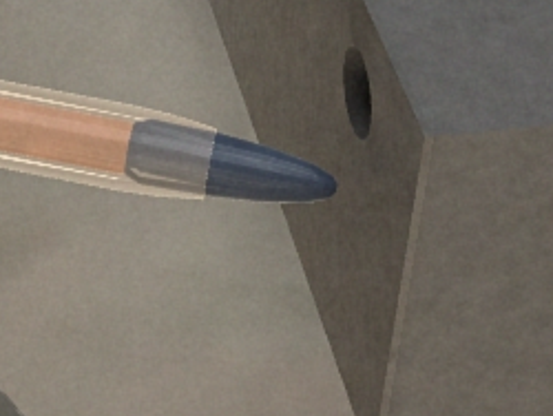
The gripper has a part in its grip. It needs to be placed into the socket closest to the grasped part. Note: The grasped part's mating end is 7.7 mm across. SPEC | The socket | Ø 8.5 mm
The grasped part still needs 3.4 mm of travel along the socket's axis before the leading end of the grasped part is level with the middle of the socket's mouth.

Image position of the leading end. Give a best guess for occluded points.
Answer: (336,188)
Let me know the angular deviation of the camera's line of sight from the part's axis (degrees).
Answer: 88.1
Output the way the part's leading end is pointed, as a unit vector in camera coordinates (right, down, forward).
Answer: [0.97, 0.17, -0.19]
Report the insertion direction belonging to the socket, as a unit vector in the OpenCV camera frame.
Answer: [0.99, -0.09, 0.05]
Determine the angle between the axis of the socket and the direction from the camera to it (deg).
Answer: 74.6
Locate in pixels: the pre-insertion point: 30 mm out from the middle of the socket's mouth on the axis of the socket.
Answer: (24,124)
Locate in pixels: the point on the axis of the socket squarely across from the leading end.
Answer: (319,95)
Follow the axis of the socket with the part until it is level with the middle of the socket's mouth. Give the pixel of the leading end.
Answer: (374,184)
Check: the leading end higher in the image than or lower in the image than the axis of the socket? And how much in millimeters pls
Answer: 8.2 mm lower
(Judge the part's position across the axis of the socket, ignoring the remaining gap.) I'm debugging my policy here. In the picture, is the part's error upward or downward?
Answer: Downward
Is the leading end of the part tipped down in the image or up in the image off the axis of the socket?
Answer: Down
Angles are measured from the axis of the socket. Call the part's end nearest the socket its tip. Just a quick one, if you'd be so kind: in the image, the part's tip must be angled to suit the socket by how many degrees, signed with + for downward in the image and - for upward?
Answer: -16.5°
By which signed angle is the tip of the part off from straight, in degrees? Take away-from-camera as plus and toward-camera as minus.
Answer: -12.9°
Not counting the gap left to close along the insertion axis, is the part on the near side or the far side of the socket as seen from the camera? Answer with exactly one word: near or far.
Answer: near
